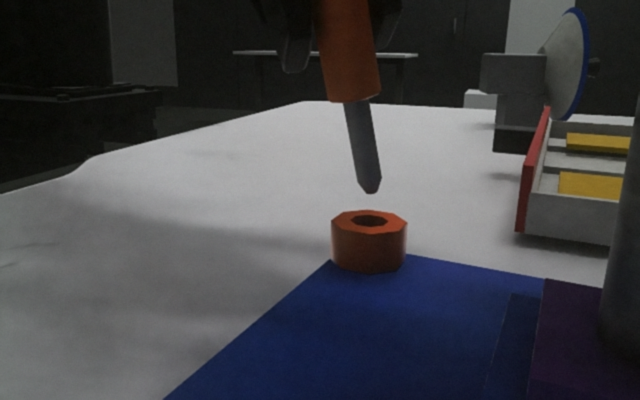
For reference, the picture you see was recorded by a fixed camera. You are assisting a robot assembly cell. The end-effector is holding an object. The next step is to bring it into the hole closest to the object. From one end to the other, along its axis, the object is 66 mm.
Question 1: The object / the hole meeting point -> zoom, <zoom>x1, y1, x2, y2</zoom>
<zoom>280, 50, 470, 240</zoom>
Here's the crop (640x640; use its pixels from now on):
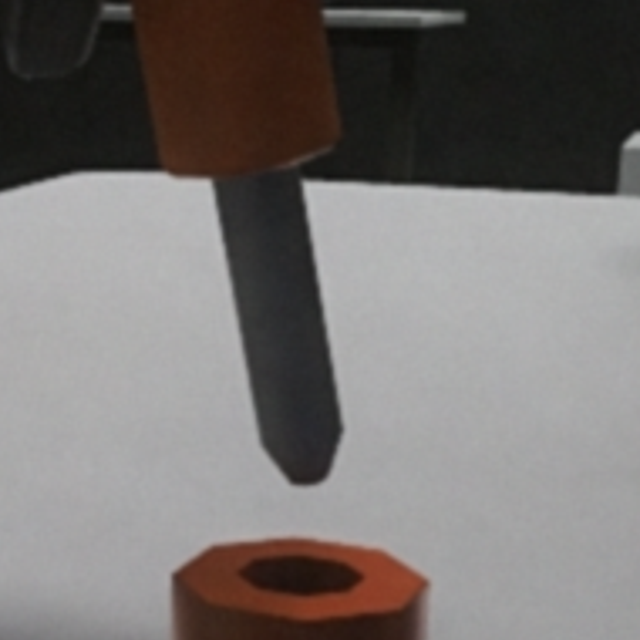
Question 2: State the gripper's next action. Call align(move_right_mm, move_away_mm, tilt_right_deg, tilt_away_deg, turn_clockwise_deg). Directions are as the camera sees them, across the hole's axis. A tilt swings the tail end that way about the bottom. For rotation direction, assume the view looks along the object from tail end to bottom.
align(-0.4, -2.9, 12, 6, 0)
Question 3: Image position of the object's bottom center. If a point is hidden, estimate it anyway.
(309, 480)
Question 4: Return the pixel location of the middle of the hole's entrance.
(300, 575)
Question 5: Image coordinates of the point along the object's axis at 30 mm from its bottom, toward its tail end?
(247, 127)
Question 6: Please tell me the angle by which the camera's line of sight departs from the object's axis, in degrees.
69°
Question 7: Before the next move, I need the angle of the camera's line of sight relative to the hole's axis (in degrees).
71°
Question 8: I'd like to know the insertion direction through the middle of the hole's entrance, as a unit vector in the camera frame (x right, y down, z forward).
[-0.02, 0.96, 0.28]
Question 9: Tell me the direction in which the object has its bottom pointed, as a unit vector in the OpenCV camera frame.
[0.20, 0.92, 0.35]
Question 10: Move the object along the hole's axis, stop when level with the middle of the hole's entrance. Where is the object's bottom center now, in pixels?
(305, 564)
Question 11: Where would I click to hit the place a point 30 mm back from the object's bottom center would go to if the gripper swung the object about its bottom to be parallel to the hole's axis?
(325, 116)
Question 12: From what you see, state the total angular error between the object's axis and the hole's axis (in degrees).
13°
